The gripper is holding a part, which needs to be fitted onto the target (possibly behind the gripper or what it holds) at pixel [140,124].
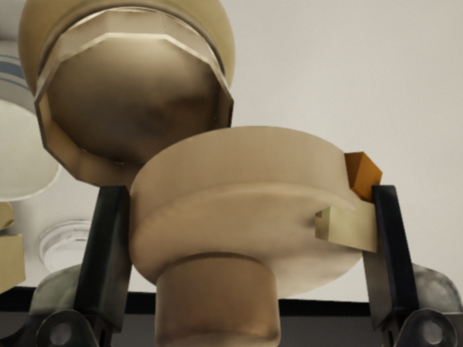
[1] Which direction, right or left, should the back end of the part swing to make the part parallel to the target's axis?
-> right
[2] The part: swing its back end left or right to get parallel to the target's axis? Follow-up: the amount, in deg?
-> right, 10°
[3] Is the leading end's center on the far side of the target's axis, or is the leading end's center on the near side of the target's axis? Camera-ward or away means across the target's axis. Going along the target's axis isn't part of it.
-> far side
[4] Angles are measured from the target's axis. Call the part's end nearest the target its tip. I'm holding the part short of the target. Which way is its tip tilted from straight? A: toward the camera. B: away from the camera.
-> A
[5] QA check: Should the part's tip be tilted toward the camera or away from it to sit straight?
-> The tip should be tilted 10° away from the camera.
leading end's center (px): (246, 201)
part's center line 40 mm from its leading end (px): (255, 317)
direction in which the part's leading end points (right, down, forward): [-0.07, -0.81, 0.59]
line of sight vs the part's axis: 56°
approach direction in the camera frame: [-0.24, -0.66, 0.71]
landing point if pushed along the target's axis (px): (228, 146)
